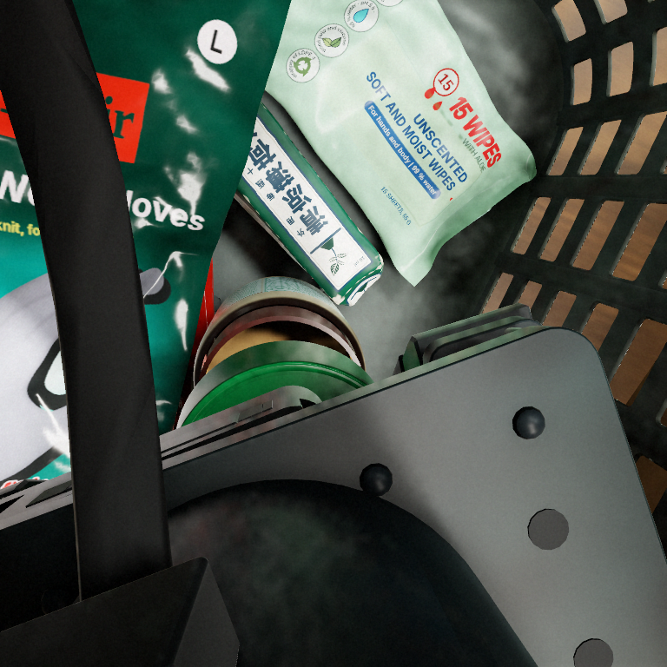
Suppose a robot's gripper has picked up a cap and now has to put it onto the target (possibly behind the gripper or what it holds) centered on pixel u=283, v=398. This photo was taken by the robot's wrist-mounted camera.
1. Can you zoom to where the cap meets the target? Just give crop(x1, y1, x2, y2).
crop(90, 210, 470, 590)
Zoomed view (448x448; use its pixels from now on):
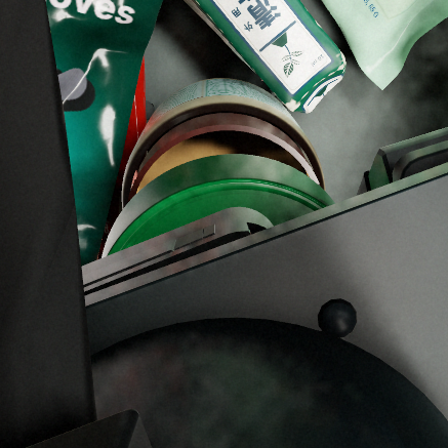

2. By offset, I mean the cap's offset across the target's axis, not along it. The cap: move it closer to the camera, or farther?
Closer

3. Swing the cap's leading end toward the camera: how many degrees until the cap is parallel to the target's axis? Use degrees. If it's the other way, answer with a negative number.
-1

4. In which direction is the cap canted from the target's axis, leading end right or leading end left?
Left

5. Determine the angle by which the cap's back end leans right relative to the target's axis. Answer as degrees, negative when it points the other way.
2

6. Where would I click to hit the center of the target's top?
(227, 222)

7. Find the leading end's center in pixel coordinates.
(231, 276)

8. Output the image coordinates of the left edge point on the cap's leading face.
(101, 292)

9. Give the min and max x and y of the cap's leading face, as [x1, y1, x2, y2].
[101, 154, 355, 389]

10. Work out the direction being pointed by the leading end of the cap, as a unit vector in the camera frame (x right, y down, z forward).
[-0.15, -0.24, 0.96]

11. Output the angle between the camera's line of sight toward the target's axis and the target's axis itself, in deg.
20°

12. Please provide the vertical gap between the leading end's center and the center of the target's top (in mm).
23 mm

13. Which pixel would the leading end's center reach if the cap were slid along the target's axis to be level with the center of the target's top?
(228, 244)

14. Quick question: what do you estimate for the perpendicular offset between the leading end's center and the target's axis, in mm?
7 mm
